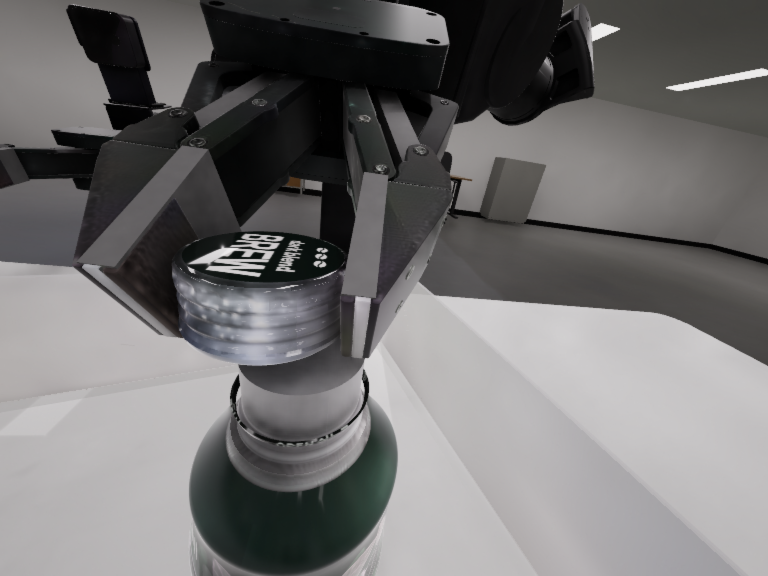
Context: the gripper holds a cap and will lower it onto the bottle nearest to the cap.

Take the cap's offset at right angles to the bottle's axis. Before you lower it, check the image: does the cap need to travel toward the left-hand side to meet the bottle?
No
